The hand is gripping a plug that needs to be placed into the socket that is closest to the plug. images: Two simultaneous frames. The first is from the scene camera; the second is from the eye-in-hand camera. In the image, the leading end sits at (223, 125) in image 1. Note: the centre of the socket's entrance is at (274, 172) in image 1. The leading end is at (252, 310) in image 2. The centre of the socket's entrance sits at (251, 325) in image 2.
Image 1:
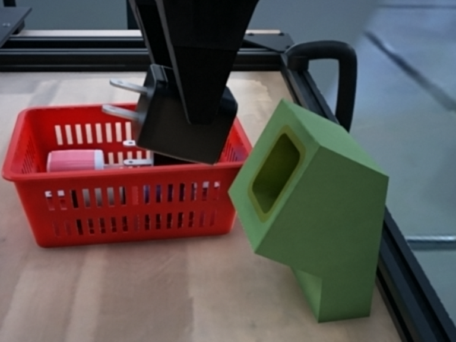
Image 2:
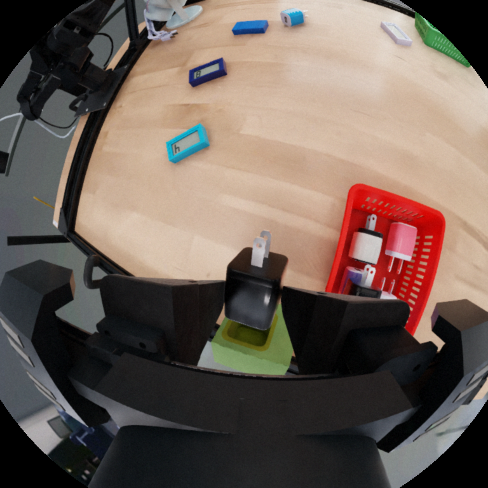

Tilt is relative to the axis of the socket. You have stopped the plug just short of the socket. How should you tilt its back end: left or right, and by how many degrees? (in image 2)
Left, 2°
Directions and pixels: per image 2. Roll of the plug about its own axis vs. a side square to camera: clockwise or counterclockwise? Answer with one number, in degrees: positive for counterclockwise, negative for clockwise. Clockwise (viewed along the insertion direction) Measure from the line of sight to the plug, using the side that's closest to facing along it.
-13
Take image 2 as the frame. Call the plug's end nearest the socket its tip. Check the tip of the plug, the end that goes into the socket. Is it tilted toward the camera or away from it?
Toward the camera
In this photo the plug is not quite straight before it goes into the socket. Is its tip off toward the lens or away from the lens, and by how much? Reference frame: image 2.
Toward the lens, 9°
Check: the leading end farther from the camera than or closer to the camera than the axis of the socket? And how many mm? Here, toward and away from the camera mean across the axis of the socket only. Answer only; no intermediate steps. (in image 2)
Closer, 10.7 mm
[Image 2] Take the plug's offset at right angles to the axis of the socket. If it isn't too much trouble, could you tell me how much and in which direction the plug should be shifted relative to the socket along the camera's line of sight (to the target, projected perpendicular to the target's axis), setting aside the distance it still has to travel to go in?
10.7 mm away from the camera
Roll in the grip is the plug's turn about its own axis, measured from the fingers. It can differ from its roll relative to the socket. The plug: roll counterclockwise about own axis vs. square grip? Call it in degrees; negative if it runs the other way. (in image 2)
-16
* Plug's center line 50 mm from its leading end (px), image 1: (119, 98)
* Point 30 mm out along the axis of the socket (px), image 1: (221, 149)
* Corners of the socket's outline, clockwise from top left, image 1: (283, 129), (302, 156), (265, 217), (250, 186)
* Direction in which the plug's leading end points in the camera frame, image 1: [0.92, 0.22, 0.32]
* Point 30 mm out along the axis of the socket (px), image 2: (253, 302)
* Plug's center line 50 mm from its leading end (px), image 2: (262, 243)
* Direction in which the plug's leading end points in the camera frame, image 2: [-0.08, 0.91, 0.40]
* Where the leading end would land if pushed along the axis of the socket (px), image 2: (249, 336)
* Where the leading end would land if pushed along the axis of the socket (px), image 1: (284, 152)
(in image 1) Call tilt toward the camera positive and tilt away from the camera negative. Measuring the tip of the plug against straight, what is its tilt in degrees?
+2°
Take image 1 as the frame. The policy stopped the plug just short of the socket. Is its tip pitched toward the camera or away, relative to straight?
Its tip is pitched toward the camera.
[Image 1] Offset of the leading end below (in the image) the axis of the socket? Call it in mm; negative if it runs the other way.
-10.6
